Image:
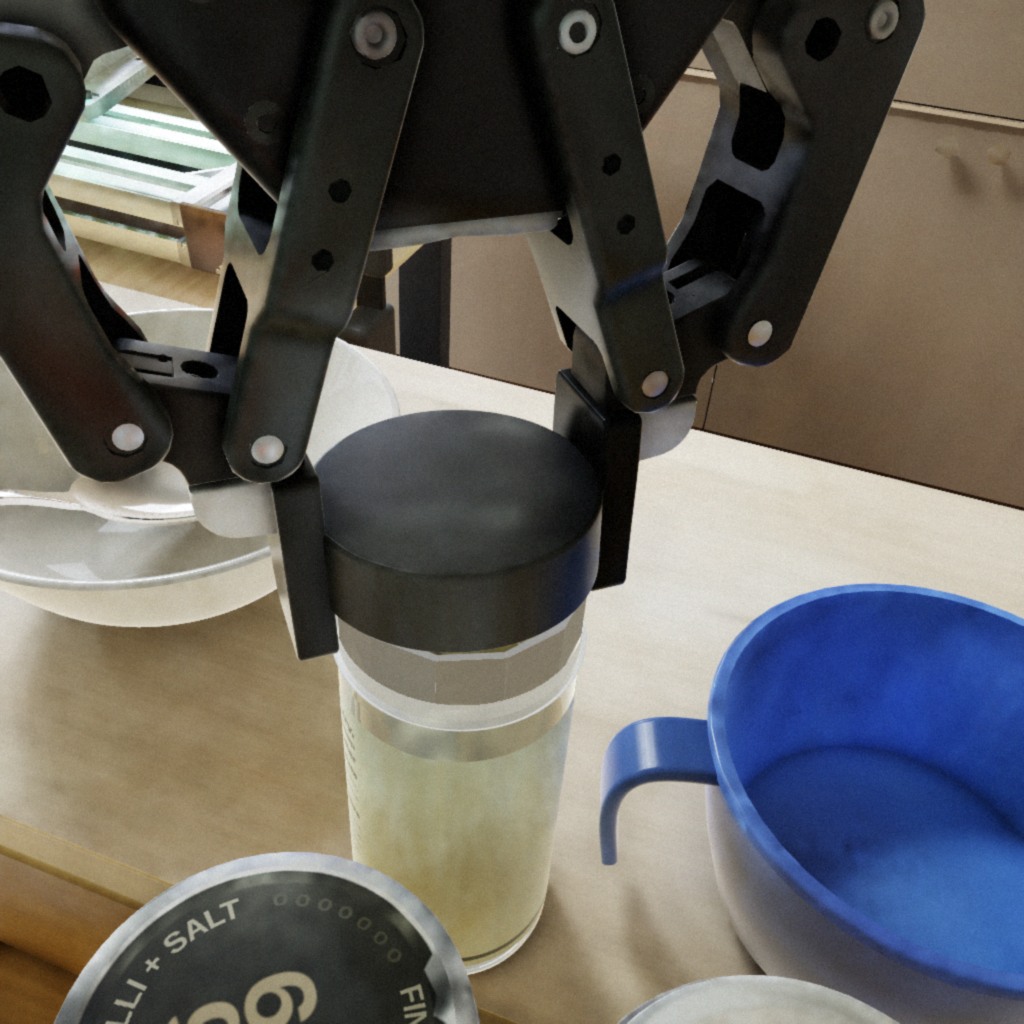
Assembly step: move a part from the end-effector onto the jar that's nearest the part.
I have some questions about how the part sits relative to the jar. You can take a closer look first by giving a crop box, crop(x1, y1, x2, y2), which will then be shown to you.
crop(180, 410, 720, 950)
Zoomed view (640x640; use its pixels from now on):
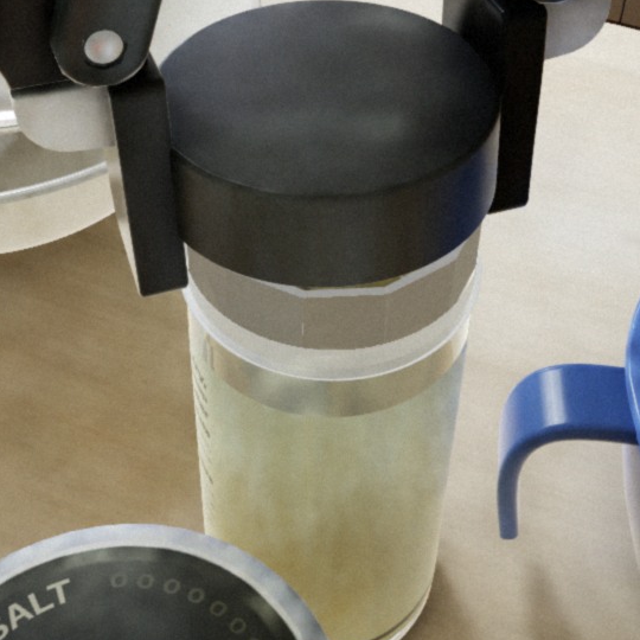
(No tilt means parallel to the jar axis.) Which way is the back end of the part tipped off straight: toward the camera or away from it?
The back end is tipped away from the camera.
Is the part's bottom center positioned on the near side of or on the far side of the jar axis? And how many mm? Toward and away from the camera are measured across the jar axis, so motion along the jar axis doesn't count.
1.5 mm to the far side
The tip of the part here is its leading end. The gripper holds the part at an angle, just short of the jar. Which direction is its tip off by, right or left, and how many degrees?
Right, 2.1 degrees
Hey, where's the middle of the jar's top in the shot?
[333, 187]
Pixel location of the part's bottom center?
[326, 170]
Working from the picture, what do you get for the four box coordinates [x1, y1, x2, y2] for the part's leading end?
[155, 77, 495, 288]
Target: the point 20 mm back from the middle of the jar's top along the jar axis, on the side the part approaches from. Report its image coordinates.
[337, 82]
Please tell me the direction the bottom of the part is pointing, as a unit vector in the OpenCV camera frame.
[-0.02, 0.82, 0.58]
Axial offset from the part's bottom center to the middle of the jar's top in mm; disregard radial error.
2.0 mm
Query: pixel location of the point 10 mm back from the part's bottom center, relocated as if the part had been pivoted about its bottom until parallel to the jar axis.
[327, 119]
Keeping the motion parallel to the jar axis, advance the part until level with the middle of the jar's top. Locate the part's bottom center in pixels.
[326, 180]
